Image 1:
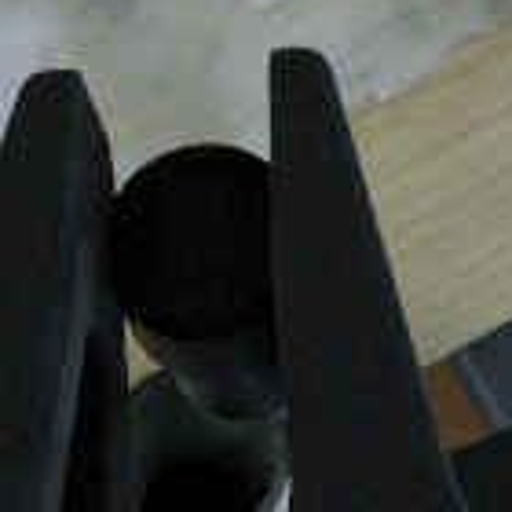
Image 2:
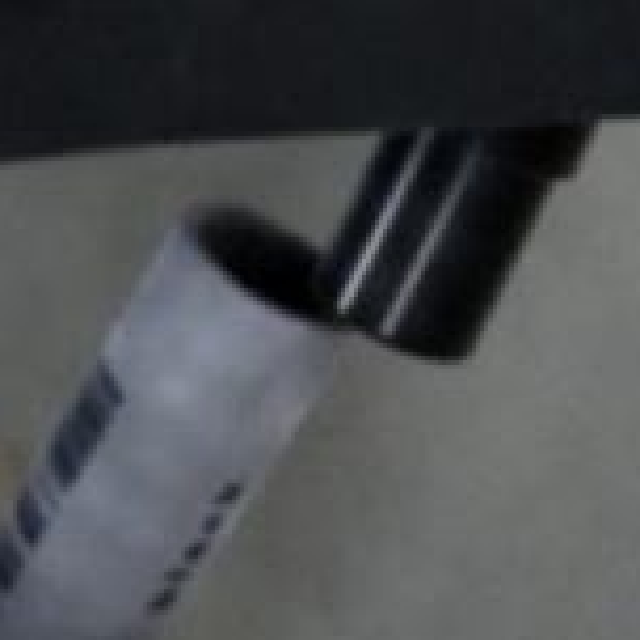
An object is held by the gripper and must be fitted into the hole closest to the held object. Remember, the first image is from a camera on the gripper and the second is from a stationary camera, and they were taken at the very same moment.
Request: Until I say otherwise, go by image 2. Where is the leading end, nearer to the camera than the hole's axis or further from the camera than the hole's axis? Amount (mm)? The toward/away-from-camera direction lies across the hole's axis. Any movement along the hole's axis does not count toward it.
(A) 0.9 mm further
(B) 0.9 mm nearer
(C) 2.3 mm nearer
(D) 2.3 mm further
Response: B
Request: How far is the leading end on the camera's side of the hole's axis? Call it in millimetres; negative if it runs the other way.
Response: 0.9
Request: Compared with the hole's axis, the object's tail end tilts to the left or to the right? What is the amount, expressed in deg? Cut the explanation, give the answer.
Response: 7 degrees left
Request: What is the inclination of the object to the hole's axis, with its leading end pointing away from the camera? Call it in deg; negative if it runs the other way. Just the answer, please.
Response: -6
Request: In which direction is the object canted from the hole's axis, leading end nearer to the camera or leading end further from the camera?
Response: nearer
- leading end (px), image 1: (248, 344)
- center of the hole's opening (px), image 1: (196, 452)
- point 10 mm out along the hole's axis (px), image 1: (194, 405)
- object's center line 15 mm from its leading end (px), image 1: (220, 280)
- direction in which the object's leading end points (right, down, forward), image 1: [0.11, 0.51, 0.85]
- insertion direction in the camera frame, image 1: [-0.03, 0.58, 0.81]
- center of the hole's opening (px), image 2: (276, 262)
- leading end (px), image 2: (390, 321)
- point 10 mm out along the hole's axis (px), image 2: (350, 141)
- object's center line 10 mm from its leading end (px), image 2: (453, 188)
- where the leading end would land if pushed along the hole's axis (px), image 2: (381, 335)
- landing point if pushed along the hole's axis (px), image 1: (248, 350)
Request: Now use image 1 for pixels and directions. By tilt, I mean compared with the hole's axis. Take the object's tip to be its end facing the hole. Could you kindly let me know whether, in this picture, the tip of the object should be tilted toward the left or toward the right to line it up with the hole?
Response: The tip should be tilted toward the left.
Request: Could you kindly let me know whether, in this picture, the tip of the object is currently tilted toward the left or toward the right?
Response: The tip is tilted toward the right.
